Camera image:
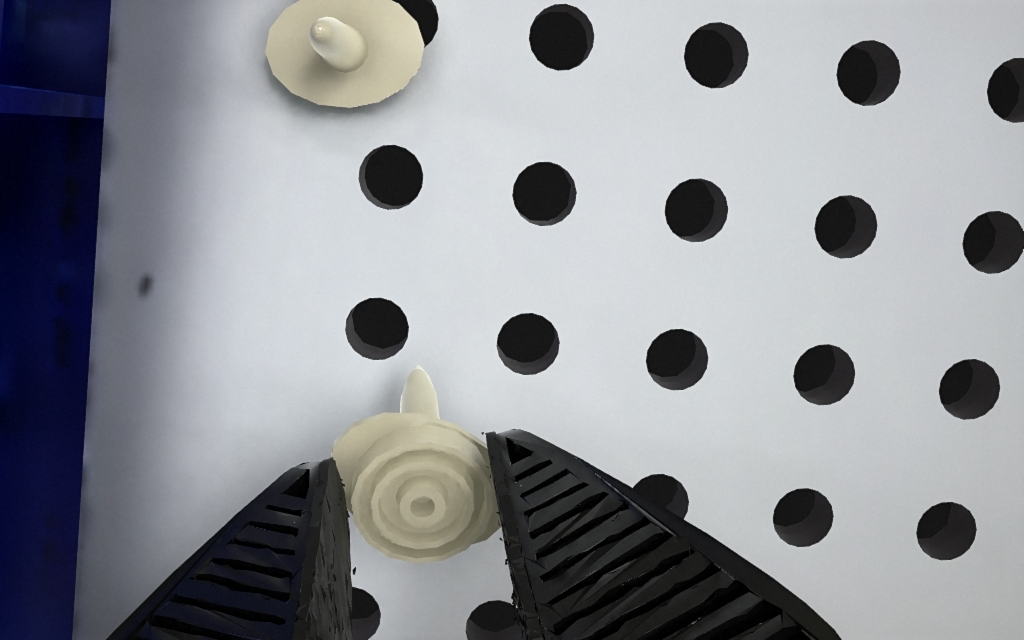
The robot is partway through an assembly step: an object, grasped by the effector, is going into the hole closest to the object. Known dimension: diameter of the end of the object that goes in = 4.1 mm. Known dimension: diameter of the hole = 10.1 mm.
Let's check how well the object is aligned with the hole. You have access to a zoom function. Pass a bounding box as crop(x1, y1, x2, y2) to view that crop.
crop(290, 230, 530, 470)
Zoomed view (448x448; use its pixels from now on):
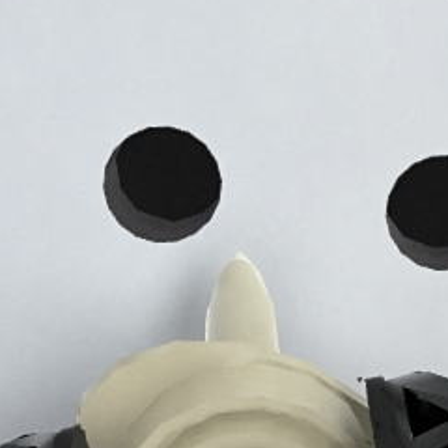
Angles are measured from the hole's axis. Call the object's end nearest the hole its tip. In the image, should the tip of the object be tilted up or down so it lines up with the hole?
down
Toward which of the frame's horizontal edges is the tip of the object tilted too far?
Toward the top edge
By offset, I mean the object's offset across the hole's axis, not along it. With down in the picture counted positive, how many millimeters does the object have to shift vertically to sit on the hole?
-2.6 mm
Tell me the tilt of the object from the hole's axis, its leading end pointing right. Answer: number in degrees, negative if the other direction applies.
-3.1
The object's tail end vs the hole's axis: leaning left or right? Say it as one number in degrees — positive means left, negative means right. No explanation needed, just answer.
-3.1
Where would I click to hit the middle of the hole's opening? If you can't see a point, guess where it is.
[162, 184]
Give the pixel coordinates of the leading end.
[238, 250]
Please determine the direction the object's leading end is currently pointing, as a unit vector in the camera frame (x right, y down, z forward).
[-0.09, -0.40, 0.91]
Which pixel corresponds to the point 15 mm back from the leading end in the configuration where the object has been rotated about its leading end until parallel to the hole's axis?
[229, 288]
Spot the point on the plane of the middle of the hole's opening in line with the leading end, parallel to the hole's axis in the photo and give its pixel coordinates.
[247, 213]
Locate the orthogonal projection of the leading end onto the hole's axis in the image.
[145, 218]
